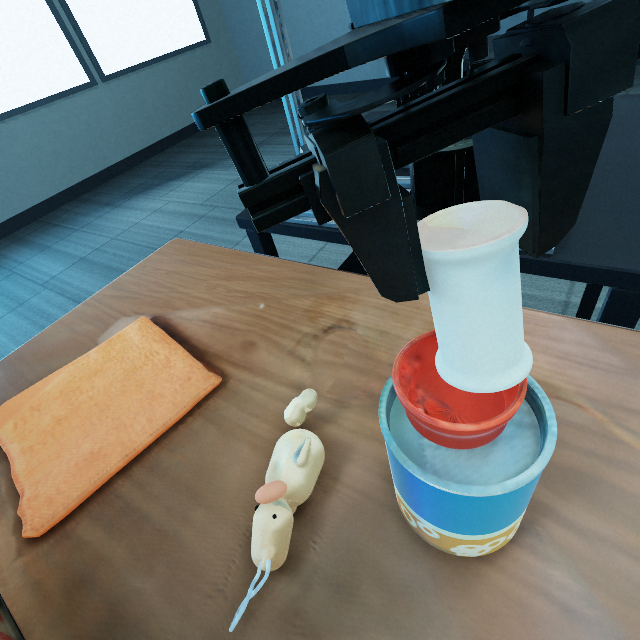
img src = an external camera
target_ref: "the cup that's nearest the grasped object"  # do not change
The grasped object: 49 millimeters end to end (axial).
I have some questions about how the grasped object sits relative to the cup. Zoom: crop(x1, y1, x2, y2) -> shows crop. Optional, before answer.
crop(250, 150, 640, 540)
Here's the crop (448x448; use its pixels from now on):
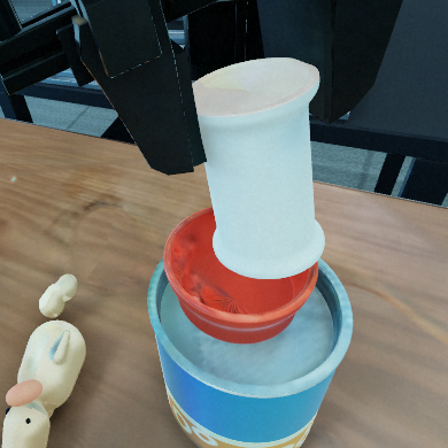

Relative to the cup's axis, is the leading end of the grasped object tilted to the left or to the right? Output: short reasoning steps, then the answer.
Leading end at [266, 242]
30 mm back along its center line: [254, 154]
If it were straight, that would be at [275, 163]
The difference has a component of 21.3 px to the left
At about 4.43 px/mm, that's 21.3 / 4.43 = 4.8 mm
Its top leans asin(4.8 / 30) = 9° that way, so its leading end points to the right
Final answer: Right

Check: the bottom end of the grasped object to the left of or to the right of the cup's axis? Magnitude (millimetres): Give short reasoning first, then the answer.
Leading end at [266, 242], cup at [236, 254]
Gap along the axis ≈ 14.7 mm
Pushed straight in, it lands at [262, 272]
Its miss has a component of 27.6 px to the right
Scale that way ≈ 3.38 px/mm
Offset = 27.6 / 3.38 = 8.2 mm
Final answer: Right, 8.2 mm

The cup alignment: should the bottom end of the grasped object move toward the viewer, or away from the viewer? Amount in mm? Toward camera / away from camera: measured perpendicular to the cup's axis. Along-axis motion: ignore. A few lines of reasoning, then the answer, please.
Leading end at [266, 242], cup at [236, 254]
Gap along the axis ≈ 14.7 mm
Pushed straight in, it lands at [262, 272]
Its miss has a component of 14.1 px toward the viewer
Scale that way ≈ 2.51 px/mm
Offset = 14.1 / 2.51 = 5.6 mm
Final answer: Away, 5.6 mm

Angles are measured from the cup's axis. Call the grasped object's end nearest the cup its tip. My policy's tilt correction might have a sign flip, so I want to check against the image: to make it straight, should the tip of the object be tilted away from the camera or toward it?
The tip should be tilted away from the camera.

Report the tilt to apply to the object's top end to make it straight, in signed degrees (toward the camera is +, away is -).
+7°

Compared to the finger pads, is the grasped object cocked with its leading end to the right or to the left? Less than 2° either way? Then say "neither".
Left
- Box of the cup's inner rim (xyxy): [170, 207, 309, 313]
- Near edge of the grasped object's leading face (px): [263, 280]
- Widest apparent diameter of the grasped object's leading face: 111 px
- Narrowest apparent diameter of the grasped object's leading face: 70 px
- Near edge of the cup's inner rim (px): [230, 312]
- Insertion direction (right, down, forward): [0.22, 0.71, 0.67]
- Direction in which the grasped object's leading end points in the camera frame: [0.32, 0.79, 0.51]
